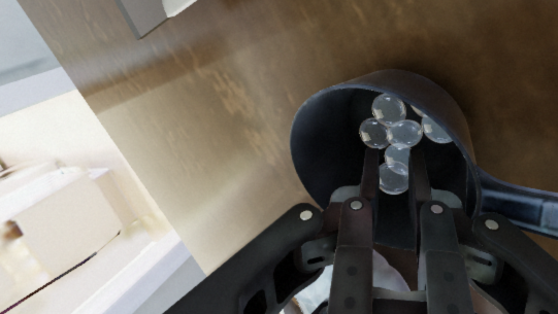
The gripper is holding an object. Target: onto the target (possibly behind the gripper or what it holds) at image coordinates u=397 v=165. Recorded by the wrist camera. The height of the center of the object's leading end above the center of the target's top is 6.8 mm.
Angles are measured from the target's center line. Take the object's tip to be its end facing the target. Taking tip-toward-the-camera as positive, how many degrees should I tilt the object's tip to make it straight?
11 degrees

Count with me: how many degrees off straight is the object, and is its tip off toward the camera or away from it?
11 degrees, away from the camera.

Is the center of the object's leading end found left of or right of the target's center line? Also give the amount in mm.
0.0 mm

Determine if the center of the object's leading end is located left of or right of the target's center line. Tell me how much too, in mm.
0.0 mm

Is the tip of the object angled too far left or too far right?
Too far left

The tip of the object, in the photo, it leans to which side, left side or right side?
left
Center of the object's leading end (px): (393, 173)
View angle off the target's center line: 44 degrees
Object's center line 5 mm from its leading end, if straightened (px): (390, 179)
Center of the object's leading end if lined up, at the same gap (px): (393, 173)
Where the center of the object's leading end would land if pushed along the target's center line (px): (397, 165)
